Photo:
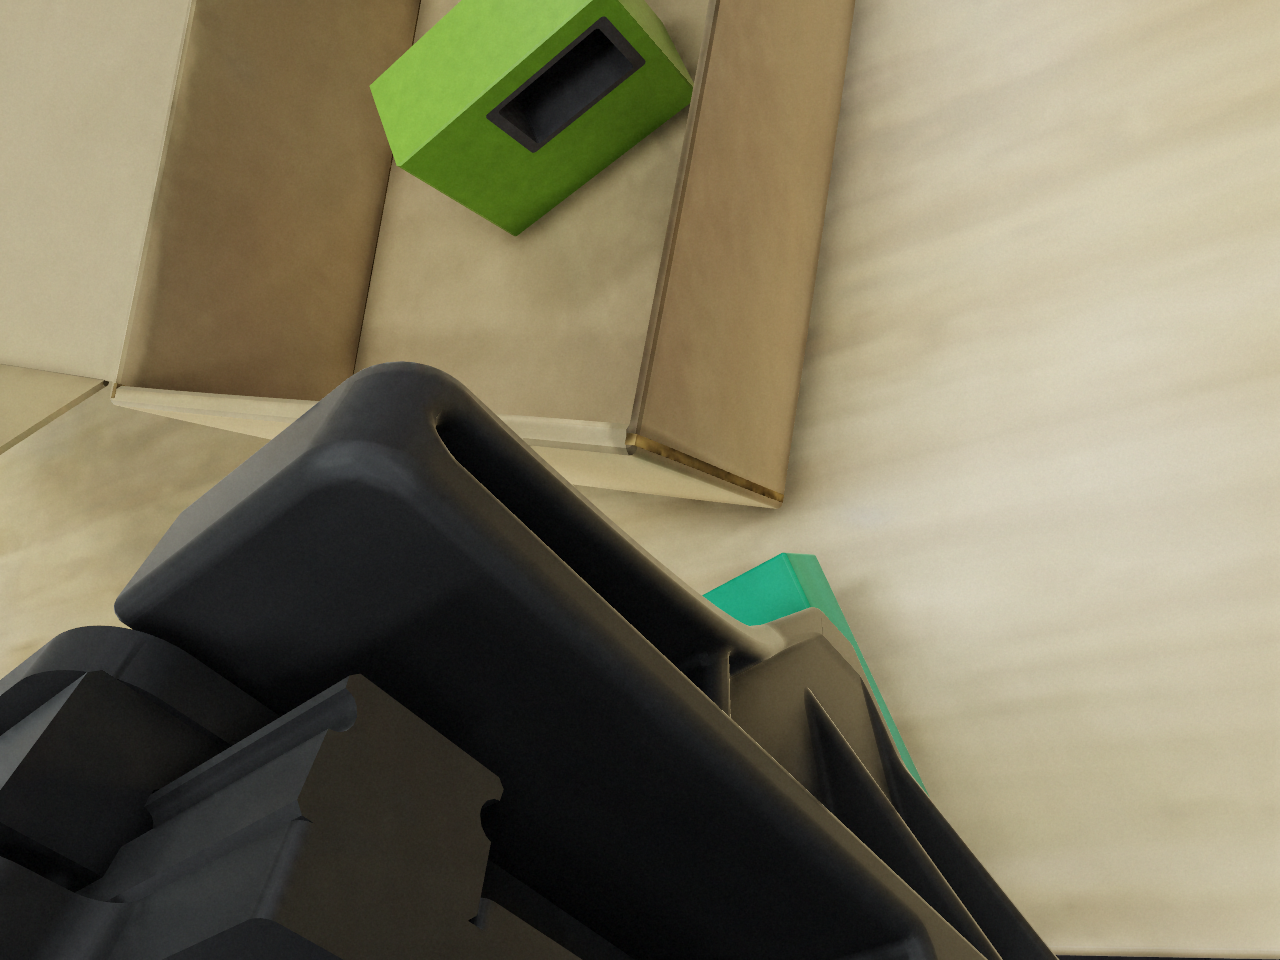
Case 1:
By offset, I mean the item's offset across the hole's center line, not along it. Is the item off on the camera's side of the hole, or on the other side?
the other side
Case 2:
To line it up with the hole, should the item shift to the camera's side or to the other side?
the camera's side
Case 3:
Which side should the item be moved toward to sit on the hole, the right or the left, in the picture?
right
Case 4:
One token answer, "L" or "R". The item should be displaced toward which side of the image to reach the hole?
R
